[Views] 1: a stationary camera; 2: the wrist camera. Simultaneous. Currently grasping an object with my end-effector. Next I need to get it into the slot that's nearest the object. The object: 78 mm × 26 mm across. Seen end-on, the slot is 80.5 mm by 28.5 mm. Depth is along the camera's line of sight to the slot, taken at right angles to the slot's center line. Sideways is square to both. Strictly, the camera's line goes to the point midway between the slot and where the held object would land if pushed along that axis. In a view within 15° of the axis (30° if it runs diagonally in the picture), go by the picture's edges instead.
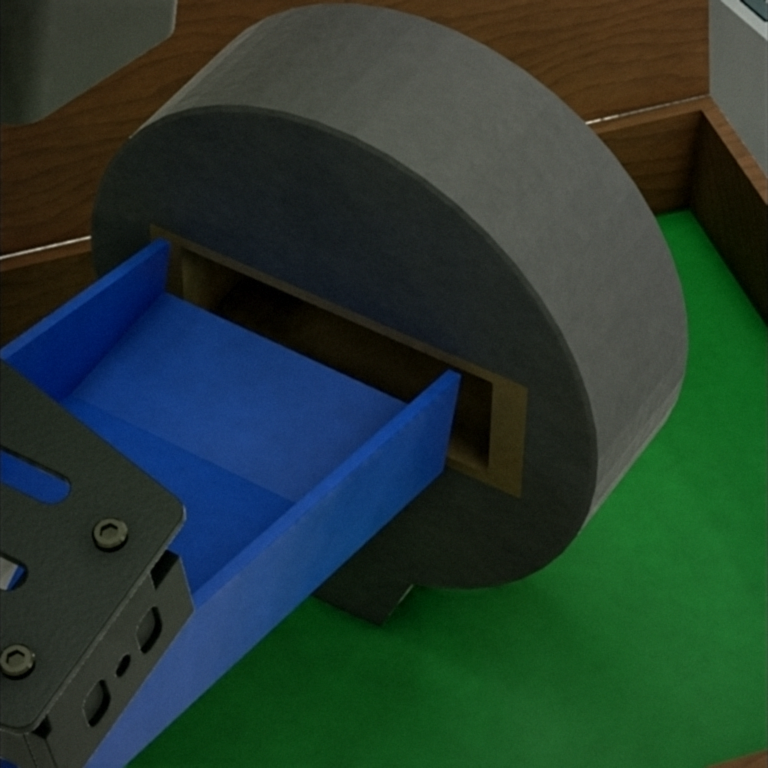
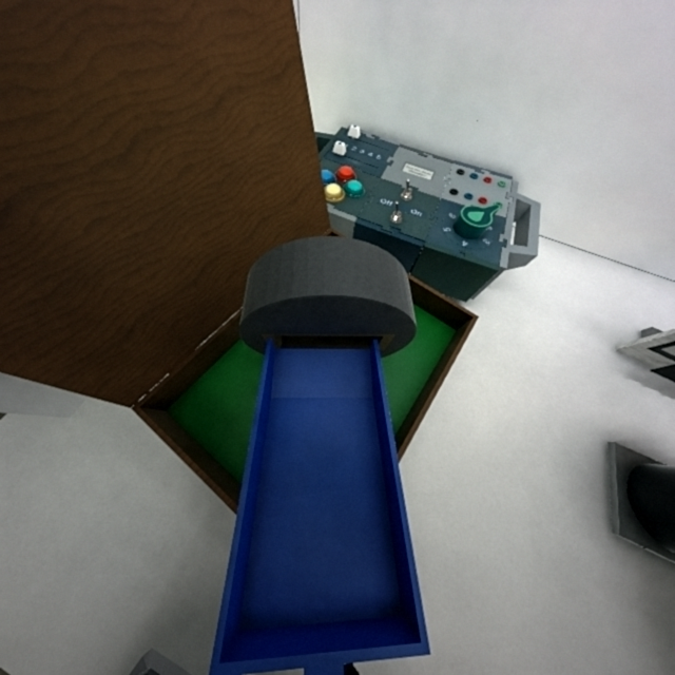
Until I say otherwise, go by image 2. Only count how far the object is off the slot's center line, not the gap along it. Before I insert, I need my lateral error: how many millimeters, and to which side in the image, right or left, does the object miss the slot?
4.6 mm, left

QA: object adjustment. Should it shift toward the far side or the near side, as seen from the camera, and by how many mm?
Far side, 5.1 mm

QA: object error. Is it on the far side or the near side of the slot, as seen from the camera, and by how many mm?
Near side, 5.1 mm

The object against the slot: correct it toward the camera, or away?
away

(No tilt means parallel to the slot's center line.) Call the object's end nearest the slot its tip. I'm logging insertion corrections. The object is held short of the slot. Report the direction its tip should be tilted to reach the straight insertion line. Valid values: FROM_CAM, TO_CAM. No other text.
TO_CAM
